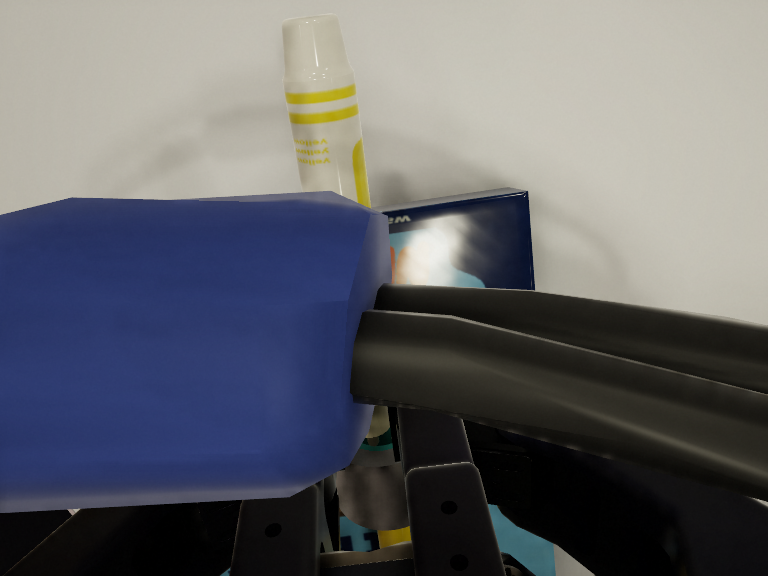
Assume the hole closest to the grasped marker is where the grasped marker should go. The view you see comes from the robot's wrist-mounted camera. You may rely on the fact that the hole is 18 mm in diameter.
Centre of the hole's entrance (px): (380, 424)
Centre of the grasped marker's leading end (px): (373, 445)
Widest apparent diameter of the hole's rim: 60 px
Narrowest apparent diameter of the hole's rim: 40 px
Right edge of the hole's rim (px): (410, 419)
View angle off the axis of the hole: 49°
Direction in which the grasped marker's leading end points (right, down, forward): [0.11, 0.88, 0.45]

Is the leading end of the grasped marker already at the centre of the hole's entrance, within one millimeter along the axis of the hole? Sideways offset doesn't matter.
Yes
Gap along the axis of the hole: 0.0001 m
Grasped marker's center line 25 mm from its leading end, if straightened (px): (362, 374)
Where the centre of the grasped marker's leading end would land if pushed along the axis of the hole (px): (374, 445)

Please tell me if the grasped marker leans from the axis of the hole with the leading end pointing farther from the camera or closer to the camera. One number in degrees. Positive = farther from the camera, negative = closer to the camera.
-1

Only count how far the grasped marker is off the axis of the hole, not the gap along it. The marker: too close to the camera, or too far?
Too close

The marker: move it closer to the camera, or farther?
Farther
